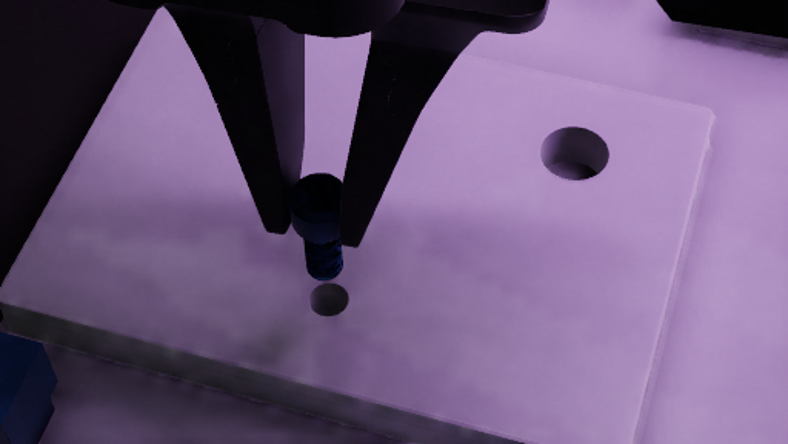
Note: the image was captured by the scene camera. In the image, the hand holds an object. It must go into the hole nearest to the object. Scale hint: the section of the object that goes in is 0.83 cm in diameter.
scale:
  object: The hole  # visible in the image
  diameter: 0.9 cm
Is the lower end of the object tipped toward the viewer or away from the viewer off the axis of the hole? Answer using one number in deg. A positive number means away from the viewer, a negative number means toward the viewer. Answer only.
+5
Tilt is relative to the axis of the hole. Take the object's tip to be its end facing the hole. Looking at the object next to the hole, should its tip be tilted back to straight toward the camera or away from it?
Its tip should be tilted back toward the camera.
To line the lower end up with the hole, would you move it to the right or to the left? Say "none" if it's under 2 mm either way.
none
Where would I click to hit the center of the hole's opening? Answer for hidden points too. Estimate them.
[328, 299]
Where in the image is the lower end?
[324, 266]
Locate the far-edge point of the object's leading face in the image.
[323, 250]
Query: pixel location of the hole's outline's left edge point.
[309, 301]
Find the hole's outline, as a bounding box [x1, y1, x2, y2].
[309, 283, 348, 315]
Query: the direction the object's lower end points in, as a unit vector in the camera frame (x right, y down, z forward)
[0.00, 0.52, 0.86]
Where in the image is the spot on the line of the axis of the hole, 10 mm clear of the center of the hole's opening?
[326, 274]
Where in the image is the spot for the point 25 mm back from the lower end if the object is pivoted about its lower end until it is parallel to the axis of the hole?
[317, 198]
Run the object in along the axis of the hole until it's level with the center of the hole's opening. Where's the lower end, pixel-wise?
[328, 299]
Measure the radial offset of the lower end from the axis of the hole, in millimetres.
0 mm
